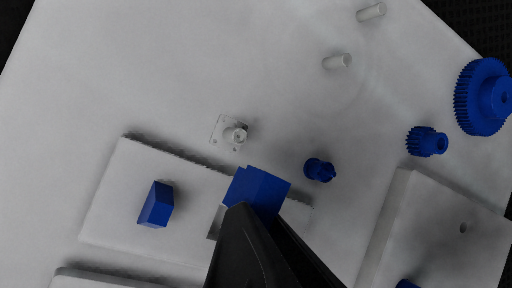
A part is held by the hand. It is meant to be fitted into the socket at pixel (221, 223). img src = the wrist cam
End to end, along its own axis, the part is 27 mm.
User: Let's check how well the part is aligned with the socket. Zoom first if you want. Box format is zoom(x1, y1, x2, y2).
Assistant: zoom(120, 30, 350, 260)
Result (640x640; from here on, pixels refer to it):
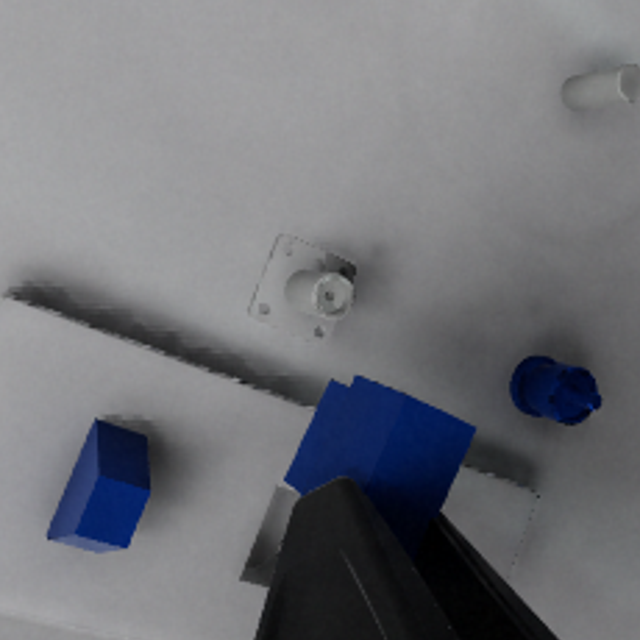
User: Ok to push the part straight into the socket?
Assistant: Not yet. Shift the part 3 mm to the right and 27 mm toward the bottom of the picture. Then guide it straight in.
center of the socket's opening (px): (282, 539)
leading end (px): (329, 439)
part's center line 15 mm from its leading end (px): (371, 463)
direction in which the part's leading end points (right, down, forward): [-0.43, -0.11, 0.90]
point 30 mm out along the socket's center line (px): (346, 598)
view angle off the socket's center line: 28°
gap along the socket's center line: 31 mm
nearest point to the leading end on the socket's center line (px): (348, 600)
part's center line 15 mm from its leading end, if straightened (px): (371, 462)
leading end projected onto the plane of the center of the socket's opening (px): (265, 402)
